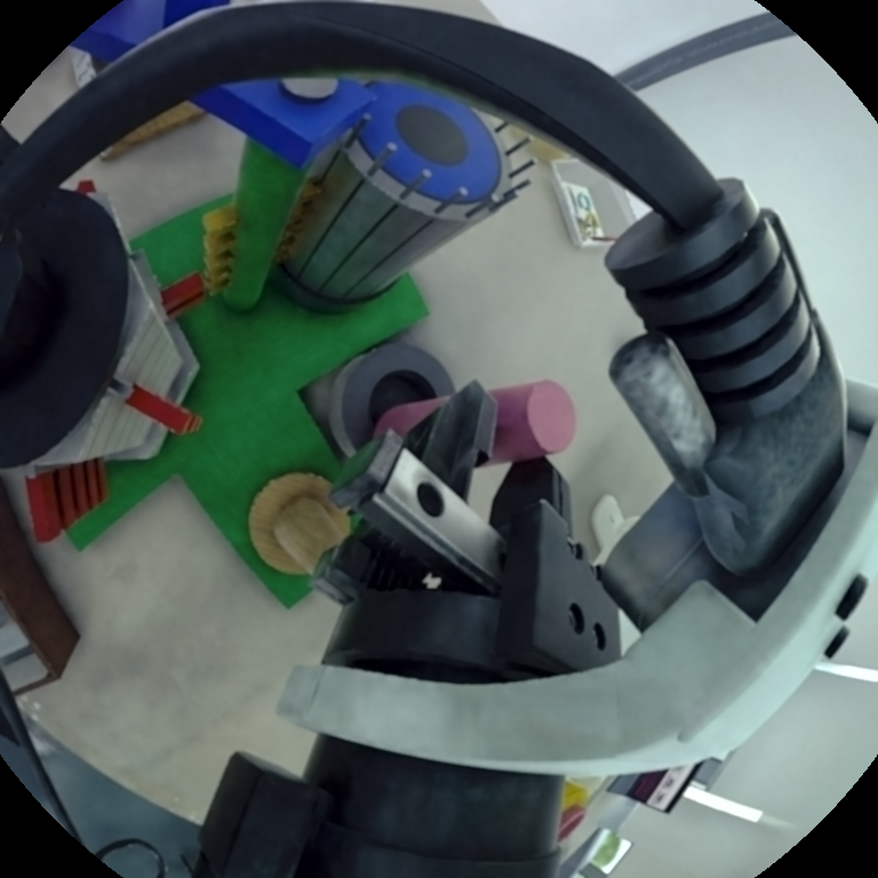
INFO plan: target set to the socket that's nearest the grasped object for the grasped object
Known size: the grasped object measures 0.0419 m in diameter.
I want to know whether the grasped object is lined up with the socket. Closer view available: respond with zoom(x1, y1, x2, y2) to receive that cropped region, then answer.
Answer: zoom(180, 240, 540, 600)
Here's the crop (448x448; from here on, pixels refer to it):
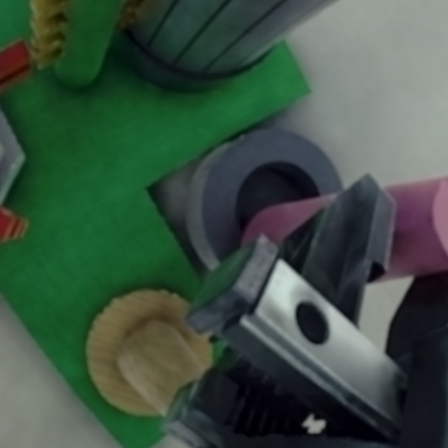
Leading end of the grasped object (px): [284, 252]
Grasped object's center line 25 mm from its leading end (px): [313, 247]
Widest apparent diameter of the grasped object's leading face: 94 px
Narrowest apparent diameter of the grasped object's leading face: 84 px
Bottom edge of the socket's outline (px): [280, 258]
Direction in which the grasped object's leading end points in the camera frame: [-0.52, 0.09, 0.85]
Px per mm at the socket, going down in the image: 2.2
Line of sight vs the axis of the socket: 27.8°
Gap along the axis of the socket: 7.2 mm
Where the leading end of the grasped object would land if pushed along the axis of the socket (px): [277, 251]
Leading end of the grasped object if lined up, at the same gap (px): [288, 209]

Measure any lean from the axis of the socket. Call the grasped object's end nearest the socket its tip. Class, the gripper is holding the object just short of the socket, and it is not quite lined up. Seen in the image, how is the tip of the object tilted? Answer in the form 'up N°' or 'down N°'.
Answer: down 7.3°

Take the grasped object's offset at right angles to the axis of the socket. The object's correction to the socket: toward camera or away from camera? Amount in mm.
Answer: Away from camera, 1.6 mm.

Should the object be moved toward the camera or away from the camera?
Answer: away from the camera

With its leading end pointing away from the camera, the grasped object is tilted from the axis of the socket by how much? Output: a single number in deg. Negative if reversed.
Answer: +1.4

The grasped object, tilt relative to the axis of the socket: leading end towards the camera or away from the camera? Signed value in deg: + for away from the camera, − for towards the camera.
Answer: +1.4
